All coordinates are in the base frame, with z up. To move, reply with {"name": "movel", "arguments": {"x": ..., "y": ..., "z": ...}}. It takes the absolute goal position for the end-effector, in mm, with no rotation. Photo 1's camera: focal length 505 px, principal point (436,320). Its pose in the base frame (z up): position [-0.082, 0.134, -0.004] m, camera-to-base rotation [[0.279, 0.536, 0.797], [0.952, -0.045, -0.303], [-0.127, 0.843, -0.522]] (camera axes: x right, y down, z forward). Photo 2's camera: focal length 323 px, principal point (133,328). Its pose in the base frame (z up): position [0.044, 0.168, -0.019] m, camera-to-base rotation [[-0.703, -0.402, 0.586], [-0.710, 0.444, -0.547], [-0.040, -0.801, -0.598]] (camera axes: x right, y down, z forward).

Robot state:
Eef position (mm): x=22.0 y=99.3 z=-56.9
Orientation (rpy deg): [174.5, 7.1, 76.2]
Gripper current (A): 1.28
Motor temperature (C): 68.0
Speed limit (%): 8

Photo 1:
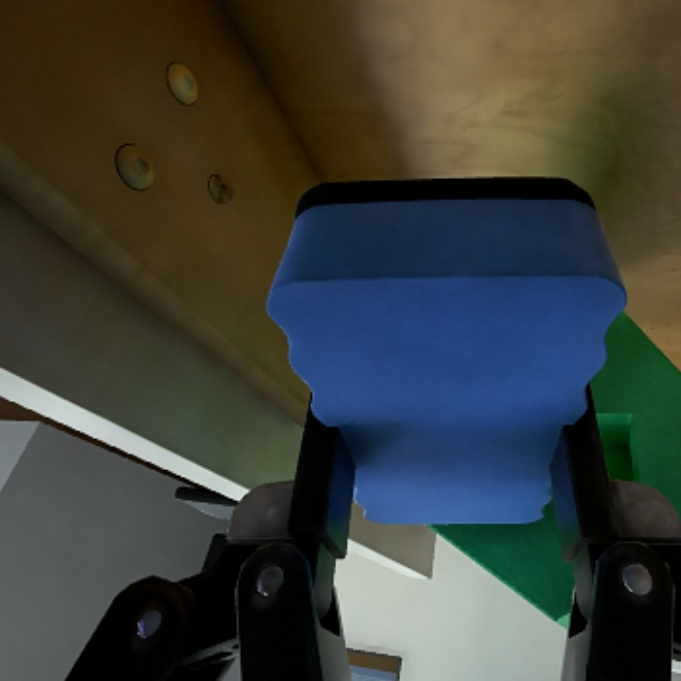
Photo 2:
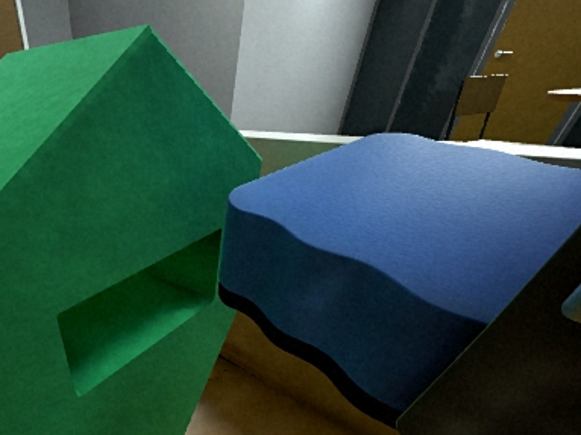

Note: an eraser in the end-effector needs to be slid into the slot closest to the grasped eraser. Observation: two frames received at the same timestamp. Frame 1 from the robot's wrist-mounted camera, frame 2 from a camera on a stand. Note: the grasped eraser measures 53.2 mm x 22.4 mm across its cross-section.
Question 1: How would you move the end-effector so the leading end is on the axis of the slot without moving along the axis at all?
{"name": "movel", "arguments": {"x": 22.0, "y": 127.6, "z": -77.0}}
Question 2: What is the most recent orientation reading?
[174.5, 7.1, 76.2]
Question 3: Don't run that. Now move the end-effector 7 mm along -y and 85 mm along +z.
{"name": "movel", "arguments": {"x": 22.0, "y": 92.3, "z": 28.1}}
